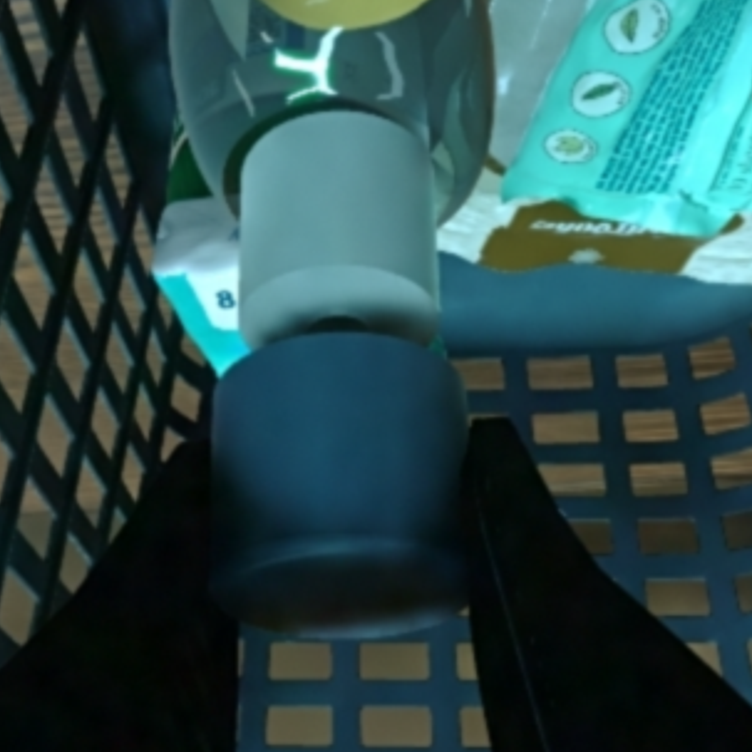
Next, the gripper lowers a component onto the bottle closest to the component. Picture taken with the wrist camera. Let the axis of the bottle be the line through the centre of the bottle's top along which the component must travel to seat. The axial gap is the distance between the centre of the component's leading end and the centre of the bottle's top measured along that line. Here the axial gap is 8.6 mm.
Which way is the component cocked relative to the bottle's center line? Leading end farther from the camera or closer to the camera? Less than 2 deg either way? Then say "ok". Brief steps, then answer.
If it were straight, the component would be seen about 61° from end-on
It's seen about 60° from end-on
Its tail end leans 61 - 60 = 1° closer to the camera, so its leading end points farther from the camera
Final answer: ok
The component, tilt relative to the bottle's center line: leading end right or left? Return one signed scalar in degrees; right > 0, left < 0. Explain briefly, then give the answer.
Leading end at (338, 403)
20 mm back along its center line: (342, 550)
If it were straight, that would be at (339, 551)
The difference has a component of 2.9 px right
At about 8.5 px/mm, that's 2.9 / 8.5 = 0.3 mm
Its tail end leans asin(0.3 / 20) = 1° that way, so its leading end points left
Final answer: -1
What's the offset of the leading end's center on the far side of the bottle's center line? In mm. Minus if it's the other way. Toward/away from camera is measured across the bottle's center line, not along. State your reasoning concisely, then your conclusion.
Leading end at (338, 403), bottle at (338, 333)
Gap along the axis ≈ 8.6 mm
Pushed straight on, it lands at (338, 346)
Its miss has a component of 13.5 px farther from the camera
Scale that way ≈ 4.17 px/mm
Offset = 13.5 / 4.17 = 3.2 mm
Final answer: 3.2
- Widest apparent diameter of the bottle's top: 205 px
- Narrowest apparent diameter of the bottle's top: 113 px
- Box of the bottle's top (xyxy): [236, 271, 441, 384]
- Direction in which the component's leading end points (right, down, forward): [0.00, -0.87, 0.50]
